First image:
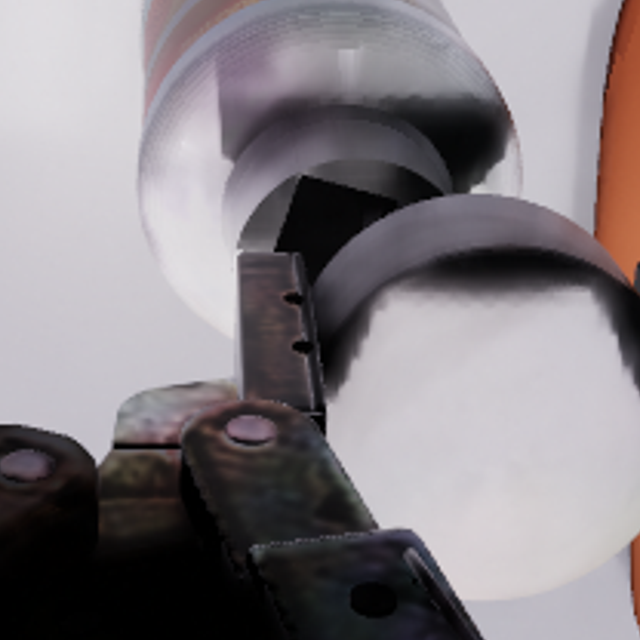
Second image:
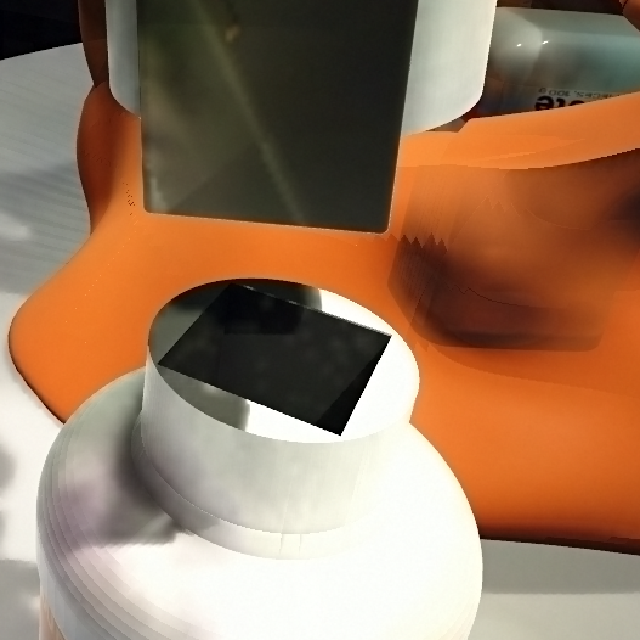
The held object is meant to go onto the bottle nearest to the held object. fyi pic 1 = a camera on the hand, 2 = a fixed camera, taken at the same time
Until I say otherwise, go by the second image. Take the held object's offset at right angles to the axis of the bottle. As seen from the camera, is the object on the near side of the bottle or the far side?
far

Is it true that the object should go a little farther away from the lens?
No

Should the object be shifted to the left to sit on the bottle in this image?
No

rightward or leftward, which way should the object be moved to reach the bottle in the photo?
rightward

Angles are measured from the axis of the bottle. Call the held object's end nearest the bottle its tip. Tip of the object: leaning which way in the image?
Right
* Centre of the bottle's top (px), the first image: (352, 268)
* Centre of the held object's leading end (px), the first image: (468, 362)
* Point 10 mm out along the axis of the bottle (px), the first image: (362, 306)
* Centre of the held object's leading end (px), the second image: (289, 74)
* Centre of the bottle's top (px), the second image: (281, 349)
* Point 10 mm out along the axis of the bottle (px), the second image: (294, 275)
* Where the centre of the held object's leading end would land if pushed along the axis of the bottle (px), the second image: (253, 302)
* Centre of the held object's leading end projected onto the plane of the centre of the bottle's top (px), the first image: (422, 239)
